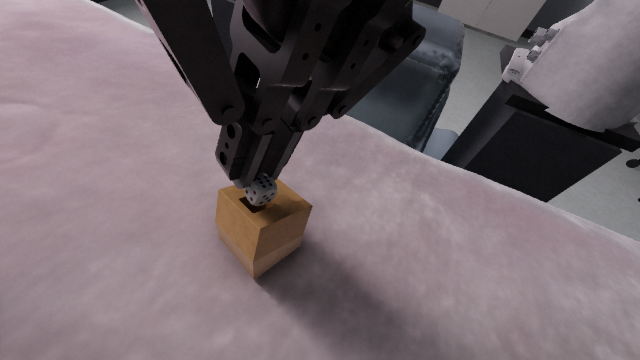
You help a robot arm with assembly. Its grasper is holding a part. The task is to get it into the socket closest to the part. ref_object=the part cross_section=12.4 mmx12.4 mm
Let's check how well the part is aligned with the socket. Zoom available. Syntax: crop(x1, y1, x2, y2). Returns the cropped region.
crop(210, 160, 310, 260)
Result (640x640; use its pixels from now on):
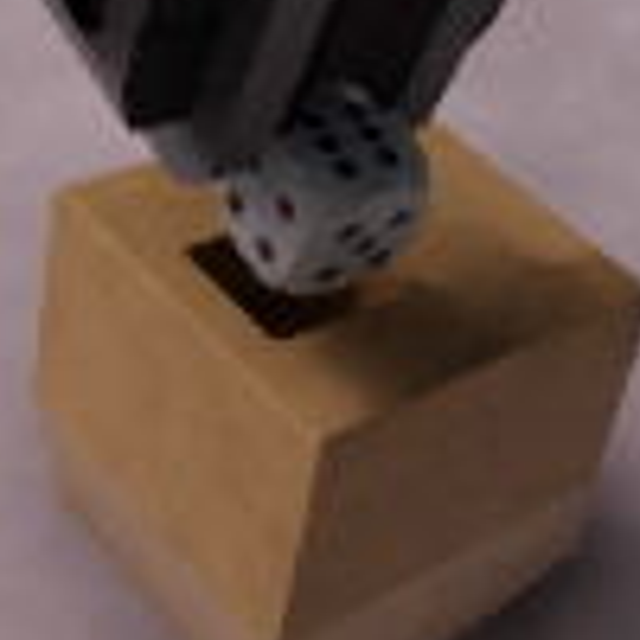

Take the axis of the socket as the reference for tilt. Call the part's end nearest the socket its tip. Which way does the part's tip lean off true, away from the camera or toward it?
Away

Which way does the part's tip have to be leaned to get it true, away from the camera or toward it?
Toward

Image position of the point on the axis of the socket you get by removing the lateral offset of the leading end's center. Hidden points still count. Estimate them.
[301, 238]

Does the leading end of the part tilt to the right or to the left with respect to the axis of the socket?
left

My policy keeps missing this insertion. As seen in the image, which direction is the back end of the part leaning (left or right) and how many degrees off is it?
Right, 10.2 degrees

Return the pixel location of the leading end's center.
[301, 236]

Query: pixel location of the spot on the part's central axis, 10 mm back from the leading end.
[339, 159]

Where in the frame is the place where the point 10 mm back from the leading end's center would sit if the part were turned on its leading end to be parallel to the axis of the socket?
[320, 138]

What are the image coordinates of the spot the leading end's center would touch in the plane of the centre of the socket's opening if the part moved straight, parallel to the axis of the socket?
[295, 269]

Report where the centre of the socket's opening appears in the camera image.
[295, 271]
